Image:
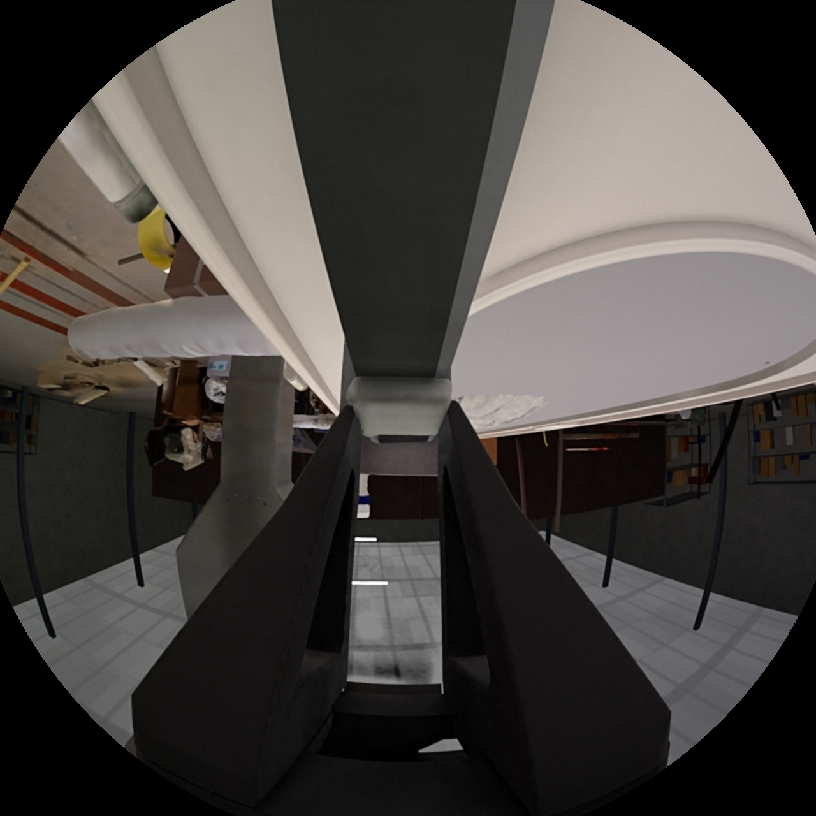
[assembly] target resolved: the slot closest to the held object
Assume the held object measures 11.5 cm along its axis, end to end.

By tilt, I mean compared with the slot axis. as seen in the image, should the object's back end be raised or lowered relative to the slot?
it should be lowered.
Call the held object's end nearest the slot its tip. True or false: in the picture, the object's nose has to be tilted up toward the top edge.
True
